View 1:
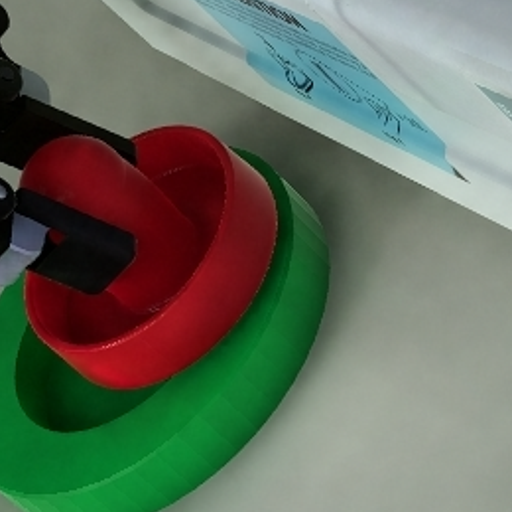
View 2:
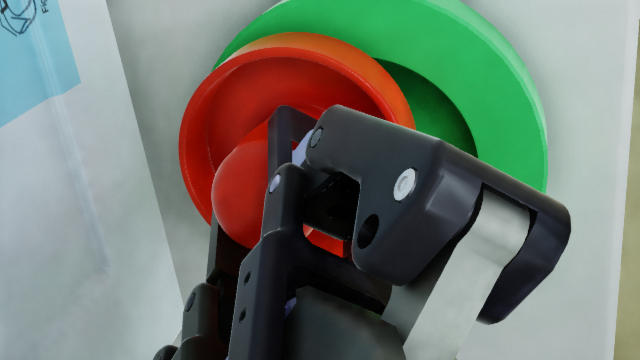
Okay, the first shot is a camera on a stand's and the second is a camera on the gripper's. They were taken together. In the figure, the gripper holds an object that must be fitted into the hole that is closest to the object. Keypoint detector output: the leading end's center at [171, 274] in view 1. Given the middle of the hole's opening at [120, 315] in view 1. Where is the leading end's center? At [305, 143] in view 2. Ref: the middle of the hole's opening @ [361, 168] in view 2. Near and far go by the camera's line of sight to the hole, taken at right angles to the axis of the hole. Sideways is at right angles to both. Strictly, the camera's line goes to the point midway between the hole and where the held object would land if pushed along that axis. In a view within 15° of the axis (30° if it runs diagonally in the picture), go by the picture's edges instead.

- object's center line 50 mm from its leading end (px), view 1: [58, 178]
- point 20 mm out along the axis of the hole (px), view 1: [76, 275]
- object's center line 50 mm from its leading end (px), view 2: [260, 206]
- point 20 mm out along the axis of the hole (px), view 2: [347, 195]
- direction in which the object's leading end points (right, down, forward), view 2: [0.23, -0.39, 0.89]
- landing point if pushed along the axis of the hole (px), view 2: [307, 140]
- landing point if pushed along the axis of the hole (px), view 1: [177, 280]
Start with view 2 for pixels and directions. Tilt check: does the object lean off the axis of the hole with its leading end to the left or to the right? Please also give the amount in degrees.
0°
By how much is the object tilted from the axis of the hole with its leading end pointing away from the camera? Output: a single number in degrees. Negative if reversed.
4
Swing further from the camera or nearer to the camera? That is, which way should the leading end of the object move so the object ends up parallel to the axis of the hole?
nearer
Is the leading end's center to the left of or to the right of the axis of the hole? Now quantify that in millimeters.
left, 20.2 mm
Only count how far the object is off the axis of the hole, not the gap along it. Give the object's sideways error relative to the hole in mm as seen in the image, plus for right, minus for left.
-20.2 mm
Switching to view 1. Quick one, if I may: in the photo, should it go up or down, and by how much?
Down, 18.1 mm
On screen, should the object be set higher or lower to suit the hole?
lower
